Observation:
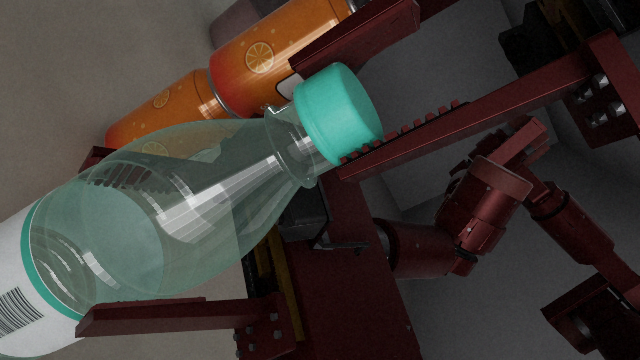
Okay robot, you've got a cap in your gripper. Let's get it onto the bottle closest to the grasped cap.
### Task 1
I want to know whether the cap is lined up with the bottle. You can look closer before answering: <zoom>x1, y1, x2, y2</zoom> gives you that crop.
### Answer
<zoom>230, 30, 430, 230</zoom>
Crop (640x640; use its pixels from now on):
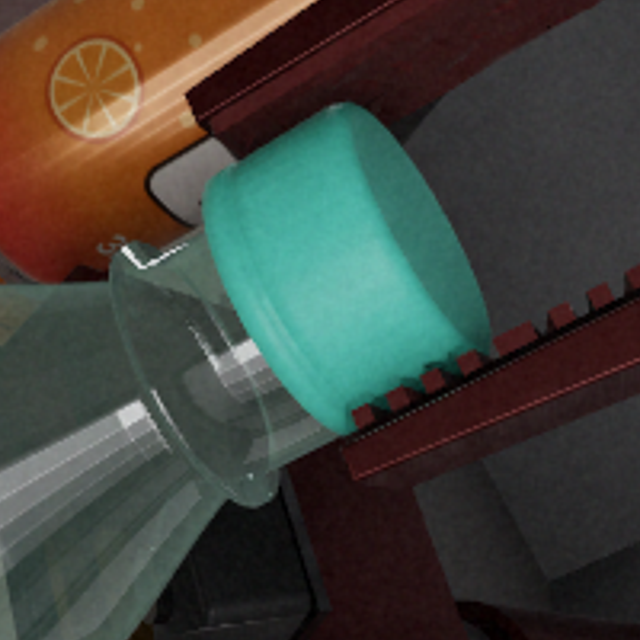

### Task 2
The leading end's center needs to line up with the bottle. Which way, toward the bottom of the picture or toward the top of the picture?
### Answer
Down

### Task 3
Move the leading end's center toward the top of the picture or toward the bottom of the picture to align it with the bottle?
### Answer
Down

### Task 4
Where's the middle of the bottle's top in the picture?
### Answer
[206, 369]

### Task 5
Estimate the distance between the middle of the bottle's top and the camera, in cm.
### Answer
14.5 cm

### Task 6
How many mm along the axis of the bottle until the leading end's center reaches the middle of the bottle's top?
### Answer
12 mm

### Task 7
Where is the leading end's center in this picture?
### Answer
[292, 305]

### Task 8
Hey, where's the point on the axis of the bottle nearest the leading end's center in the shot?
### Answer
[299, 319]

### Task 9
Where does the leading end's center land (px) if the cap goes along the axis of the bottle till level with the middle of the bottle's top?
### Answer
[199, 355]

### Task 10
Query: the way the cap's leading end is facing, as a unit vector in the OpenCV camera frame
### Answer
[-0.82, 0.43, 0.38]

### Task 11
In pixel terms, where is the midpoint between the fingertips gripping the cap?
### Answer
[306, 296]

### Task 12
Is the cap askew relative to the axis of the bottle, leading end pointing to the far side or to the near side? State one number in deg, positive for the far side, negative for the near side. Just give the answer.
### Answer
5

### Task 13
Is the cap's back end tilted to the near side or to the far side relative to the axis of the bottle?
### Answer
Near side

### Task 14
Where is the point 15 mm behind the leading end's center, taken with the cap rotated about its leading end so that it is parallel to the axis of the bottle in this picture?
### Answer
[409, 240]

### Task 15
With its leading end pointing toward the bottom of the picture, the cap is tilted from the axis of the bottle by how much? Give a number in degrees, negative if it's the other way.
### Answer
1

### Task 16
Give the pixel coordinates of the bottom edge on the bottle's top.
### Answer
[276, 497]

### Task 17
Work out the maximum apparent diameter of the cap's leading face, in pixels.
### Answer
297 px

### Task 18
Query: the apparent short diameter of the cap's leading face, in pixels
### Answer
94 px

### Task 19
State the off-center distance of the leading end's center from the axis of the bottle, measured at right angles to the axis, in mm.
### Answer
2 mm
